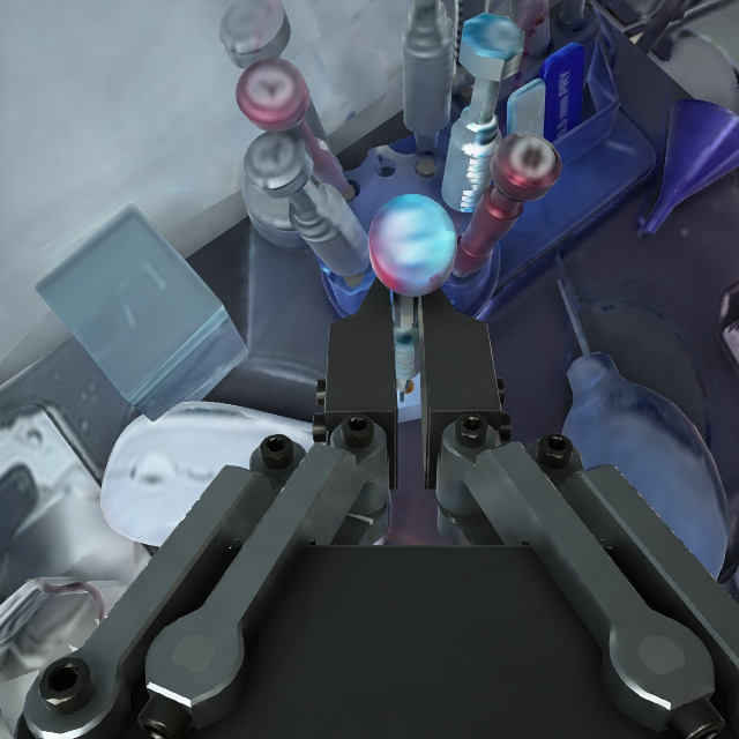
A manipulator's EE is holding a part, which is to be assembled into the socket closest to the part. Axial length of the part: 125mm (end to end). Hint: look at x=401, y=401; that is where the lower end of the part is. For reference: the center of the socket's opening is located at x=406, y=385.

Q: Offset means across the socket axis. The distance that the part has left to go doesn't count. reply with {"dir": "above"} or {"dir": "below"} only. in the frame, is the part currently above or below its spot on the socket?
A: {"dir": "below"}
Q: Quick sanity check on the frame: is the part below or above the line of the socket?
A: Below
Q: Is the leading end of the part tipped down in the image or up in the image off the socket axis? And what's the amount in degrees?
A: down, 1 deg
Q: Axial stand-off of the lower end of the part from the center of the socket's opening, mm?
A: 13.8 mm
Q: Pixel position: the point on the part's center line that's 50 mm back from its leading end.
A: x=402, y=355
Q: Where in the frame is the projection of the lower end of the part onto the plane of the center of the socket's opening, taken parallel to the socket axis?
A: x=401, y=410
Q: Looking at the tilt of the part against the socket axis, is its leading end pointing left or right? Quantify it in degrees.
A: 0 deg
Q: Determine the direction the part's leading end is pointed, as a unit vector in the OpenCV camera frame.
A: [0.04, 0.31, 0.95]
